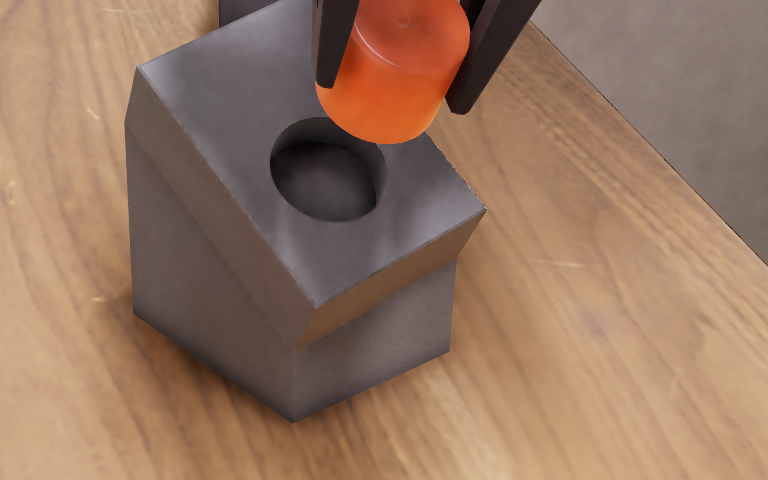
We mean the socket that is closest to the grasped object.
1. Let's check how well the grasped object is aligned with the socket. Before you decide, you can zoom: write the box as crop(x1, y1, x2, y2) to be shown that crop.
crop(200, 0, 540, 340)
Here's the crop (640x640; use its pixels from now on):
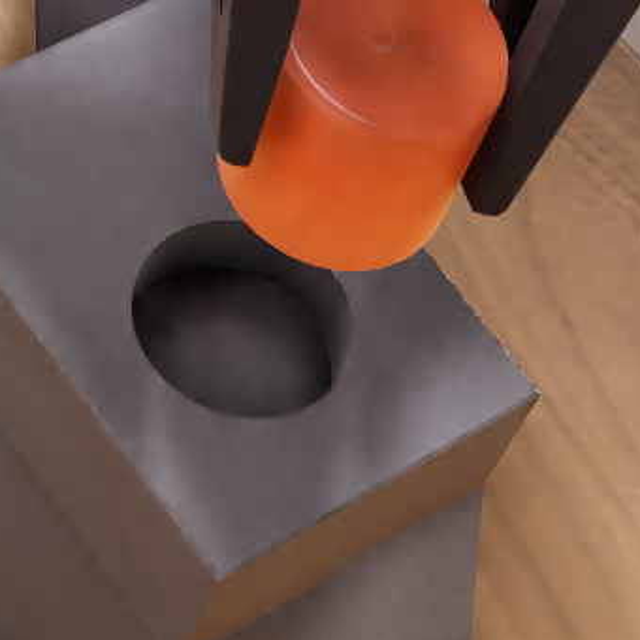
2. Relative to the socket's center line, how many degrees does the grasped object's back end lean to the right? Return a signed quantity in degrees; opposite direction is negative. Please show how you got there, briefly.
Leading end at (332, 171)
20 mm back along its center line: (381, 67)
If it were straight, that would be at (378, 70)
The difference has a component of 1.3 px to the right
At about 9.21 px/mm, that's 1.3 / 9.21 = 0.1 mm
Its back end leans asin(0.1 / 20) = 0° that way
Answer: 0
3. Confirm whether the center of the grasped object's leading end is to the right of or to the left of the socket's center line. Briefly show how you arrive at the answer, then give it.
Leading end at (332, 171), socket at (243, 317)
Gap along the axis ≈ 34.2 mm
Pushed straight in, it lands at (264, 321)
Its miss has a component of 20.6 px to the right
Scale that way ≈ 8.08 px/mm
Offset = 20.6 / 8.08 = 2.5 mm
Answer: right
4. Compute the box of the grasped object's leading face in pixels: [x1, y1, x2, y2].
[217, 73, 446, 272]
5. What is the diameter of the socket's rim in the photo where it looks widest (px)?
229 px
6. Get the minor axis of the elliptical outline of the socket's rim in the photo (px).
190 px
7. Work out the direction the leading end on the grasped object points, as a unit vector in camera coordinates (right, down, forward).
[-0.27, 0.48, 0.83]
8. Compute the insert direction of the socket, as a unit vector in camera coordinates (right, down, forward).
[-0.25, 0.46, 0.85]
